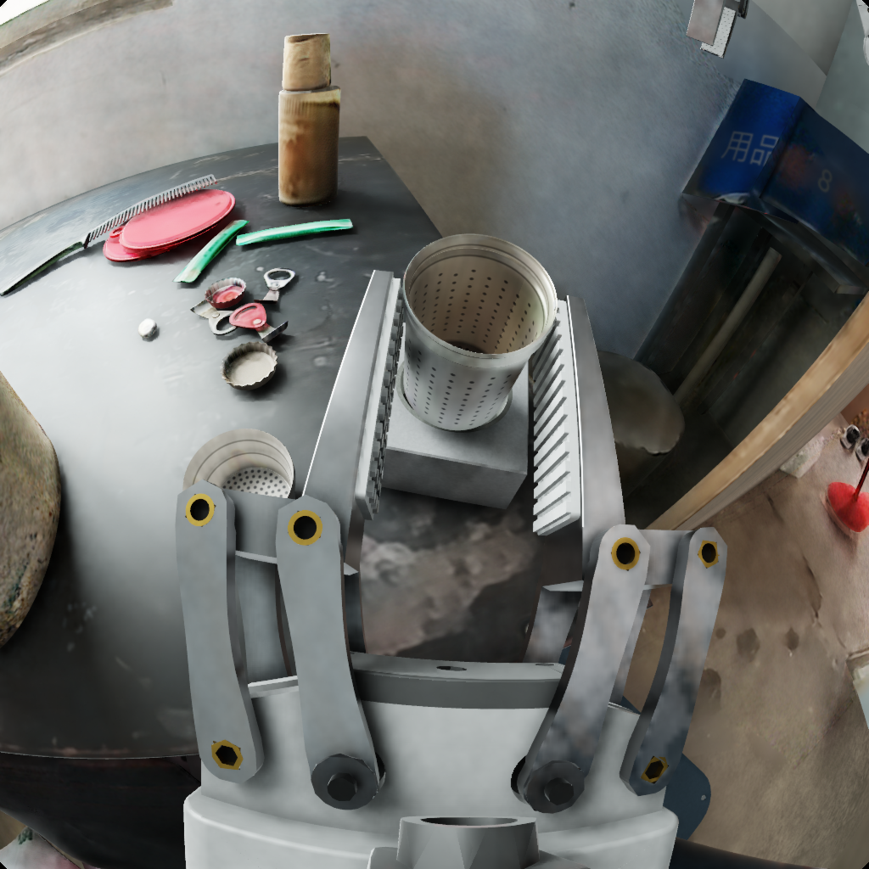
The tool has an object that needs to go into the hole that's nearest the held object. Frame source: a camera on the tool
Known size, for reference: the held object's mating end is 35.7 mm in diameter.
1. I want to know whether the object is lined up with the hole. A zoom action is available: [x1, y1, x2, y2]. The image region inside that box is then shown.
[280, 130, 660, 510]
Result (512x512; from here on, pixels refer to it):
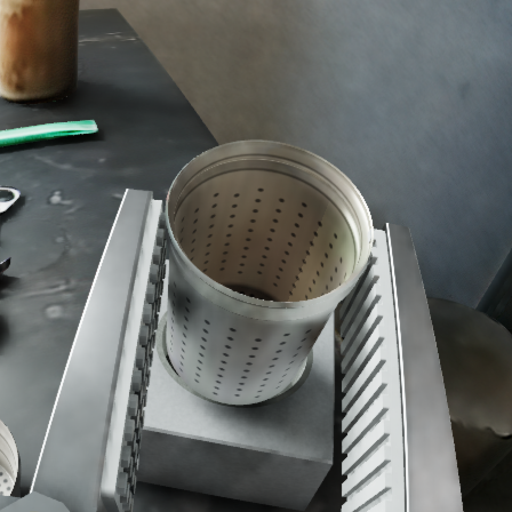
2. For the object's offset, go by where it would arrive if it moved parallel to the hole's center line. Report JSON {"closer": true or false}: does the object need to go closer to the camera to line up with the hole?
{"closer": false}
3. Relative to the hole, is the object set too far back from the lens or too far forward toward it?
Too far forward toward the lens, 8 mm.
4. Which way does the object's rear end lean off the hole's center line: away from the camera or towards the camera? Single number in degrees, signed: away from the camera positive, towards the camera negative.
-16.0
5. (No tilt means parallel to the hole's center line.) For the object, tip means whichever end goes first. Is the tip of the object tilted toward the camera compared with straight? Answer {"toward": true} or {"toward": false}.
{"toward": false}
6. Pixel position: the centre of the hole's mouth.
(235, 342)
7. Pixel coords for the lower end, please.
(235, 342)
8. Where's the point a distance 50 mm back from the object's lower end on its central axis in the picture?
(269, 224)
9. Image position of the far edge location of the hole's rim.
(246, 294)
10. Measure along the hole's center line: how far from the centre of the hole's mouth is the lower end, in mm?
8 mm
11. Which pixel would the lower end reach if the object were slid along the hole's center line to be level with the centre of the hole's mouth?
(230, 362)
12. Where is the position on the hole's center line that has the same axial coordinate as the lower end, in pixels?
(240, 322)
